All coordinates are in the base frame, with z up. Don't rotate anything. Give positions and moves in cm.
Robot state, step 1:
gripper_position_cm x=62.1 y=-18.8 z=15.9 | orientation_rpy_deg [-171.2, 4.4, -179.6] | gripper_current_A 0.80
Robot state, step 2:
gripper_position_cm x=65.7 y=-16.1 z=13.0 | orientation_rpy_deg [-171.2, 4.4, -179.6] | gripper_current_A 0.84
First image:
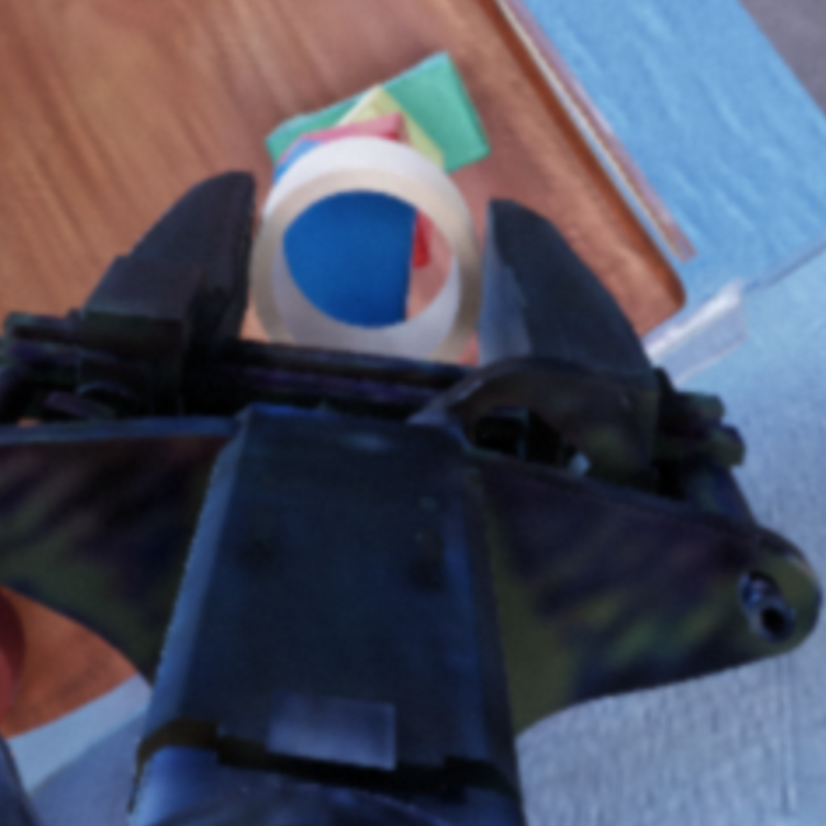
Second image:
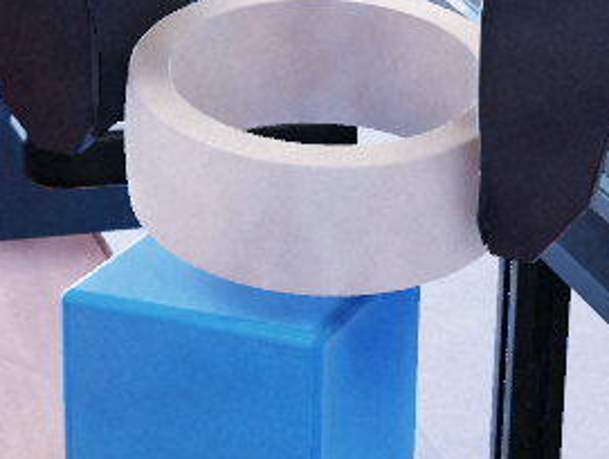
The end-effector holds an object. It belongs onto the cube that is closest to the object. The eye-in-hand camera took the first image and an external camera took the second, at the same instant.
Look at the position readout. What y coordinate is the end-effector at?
-16.1 cm
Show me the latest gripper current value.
0.84 A
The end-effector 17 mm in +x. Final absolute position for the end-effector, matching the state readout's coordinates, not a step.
x=67.4 y=-16.1 z=13.0
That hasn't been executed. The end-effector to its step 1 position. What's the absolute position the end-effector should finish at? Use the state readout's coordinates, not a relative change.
x=62.1 y=-18.8 z=15.9
